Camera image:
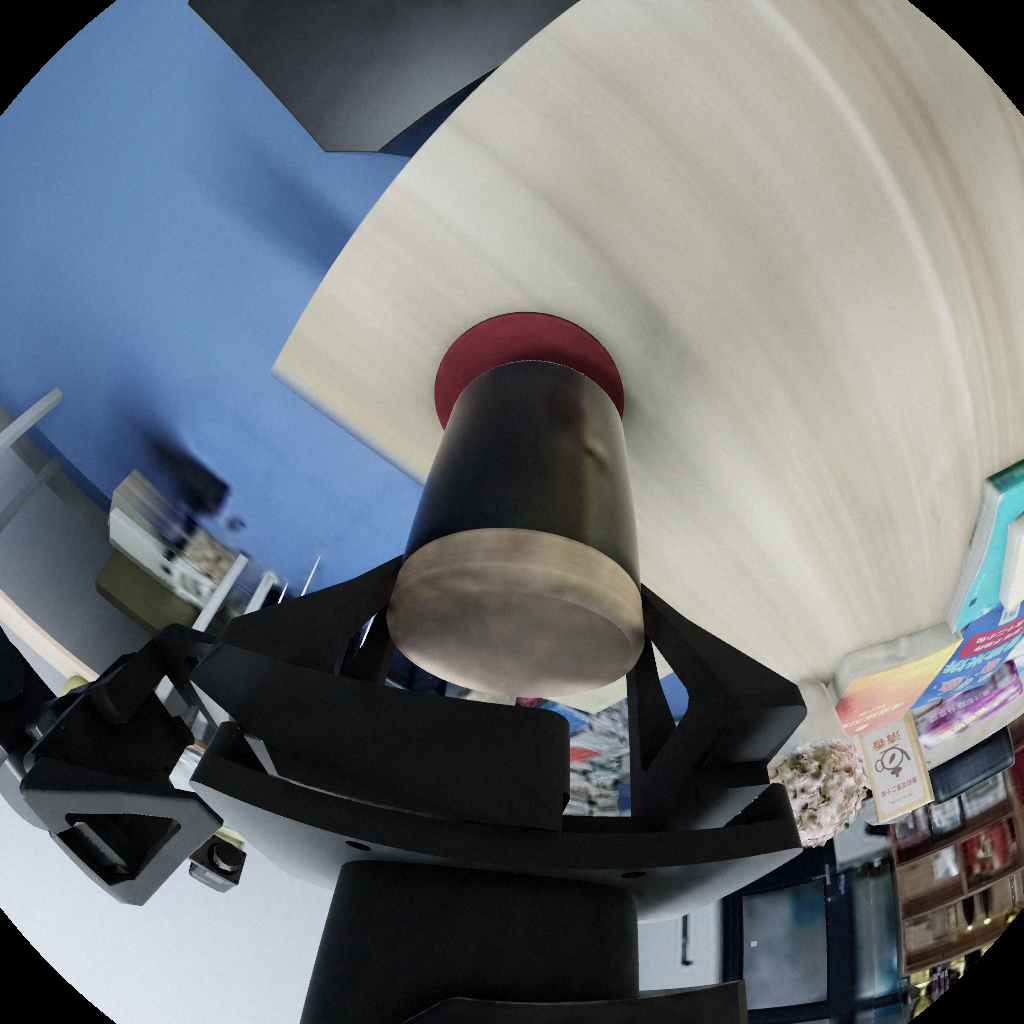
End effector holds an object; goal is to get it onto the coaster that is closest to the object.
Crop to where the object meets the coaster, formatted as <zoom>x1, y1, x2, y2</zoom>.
<zoom>320, 220, 840, 740</zoom>
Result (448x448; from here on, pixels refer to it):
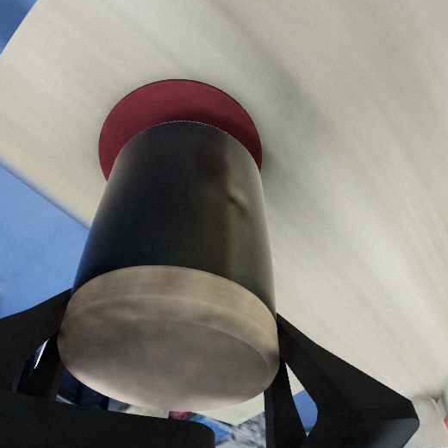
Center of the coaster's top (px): (179, 159)
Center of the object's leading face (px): (186, 188)
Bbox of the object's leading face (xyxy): [111, 120, 261, 243]
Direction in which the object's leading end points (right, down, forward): [0.10, -0.72, 0.69]
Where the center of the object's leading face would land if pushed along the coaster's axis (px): (188, 168)
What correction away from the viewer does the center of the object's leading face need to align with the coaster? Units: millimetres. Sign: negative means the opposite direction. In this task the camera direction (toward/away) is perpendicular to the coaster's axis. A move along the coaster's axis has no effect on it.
-5
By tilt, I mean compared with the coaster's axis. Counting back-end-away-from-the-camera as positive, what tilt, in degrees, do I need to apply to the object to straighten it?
-5 degrees
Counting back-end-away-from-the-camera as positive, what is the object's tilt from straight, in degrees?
5 degrees
